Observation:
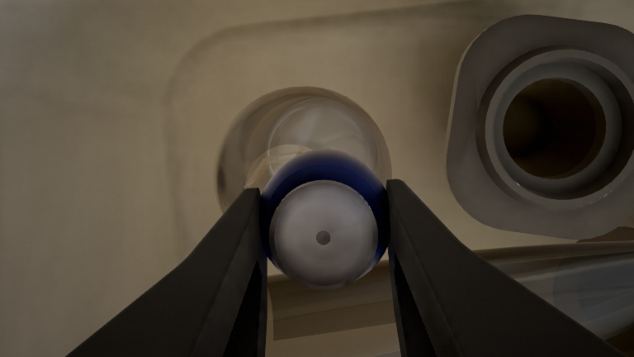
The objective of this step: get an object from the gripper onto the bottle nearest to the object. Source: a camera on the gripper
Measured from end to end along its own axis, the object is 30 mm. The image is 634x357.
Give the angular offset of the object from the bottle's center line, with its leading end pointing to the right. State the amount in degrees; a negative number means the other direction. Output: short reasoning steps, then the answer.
Leading end at [325, 210]
30 mm back along its center line: [323, 237]
If it were straight, that would be at [318, 236]
The difference has a component of 5.0 px to the right
At about 6.0 px/mm, that's 5.0 / 6.0 = 0.8 mm
Its back end leans asin(0.8 / 30) = 2° that way, so its leading end points to the left
Final answer: -2
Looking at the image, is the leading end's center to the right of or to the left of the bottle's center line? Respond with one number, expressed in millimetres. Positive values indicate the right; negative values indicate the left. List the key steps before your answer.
Leading end at [325, 210], bottle at [286, 196]
Gap along the axis ≈ 18.1 mm
Pushed straight on, it lands at [328, 199]
Its miss has a component of 41.6 px to the right
Scale that way ≈ 4.13 px/mm
Offset = 41.6 / 4.13 = 10.1 mm
Final answer: 10.1
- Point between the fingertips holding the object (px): [324, 206]
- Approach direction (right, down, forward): [0.05, -0.09, 0.99]
